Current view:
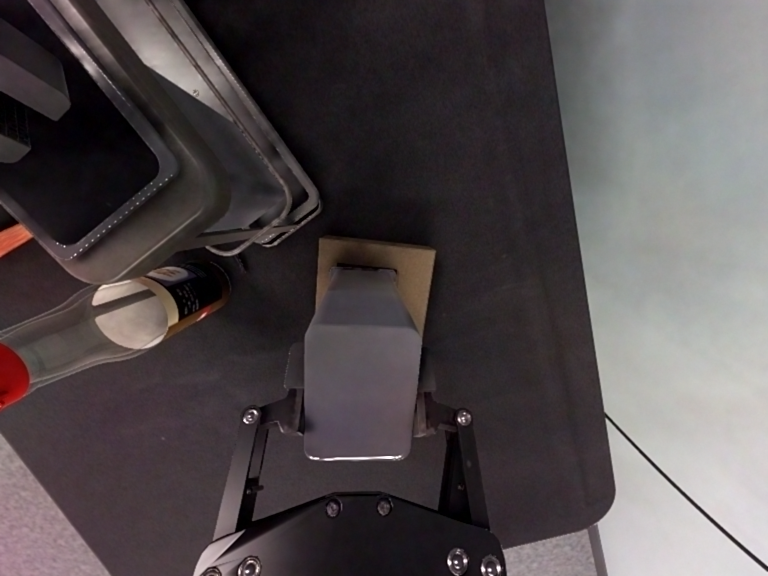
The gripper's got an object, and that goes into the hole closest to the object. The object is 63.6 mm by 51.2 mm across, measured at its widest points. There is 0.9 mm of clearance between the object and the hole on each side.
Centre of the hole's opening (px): (362, 305)
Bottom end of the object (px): (361, 307)
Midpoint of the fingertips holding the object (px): (362, 359)
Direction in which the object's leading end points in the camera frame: [-0.08, -0.22, 0.97]
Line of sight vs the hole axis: 18°
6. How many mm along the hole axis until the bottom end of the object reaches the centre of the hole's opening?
Unclear from this far: about 0 to 9 mm. A closer look would help.
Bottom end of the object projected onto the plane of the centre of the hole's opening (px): (361, 306)
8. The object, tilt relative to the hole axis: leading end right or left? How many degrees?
3° left
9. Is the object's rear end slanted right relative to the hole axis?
Yes
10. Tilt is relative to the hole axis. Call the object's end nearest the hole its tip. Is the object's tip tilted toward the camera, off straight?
No.
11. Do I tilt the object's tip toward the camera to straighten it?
Yes.
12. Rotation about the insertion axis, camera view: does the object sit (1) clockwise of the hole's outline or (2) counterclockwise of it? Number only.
2
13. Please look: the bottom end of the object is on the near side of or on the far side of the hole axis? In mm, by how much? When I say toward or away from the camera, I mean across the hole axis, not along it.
0.4 mm to the far side
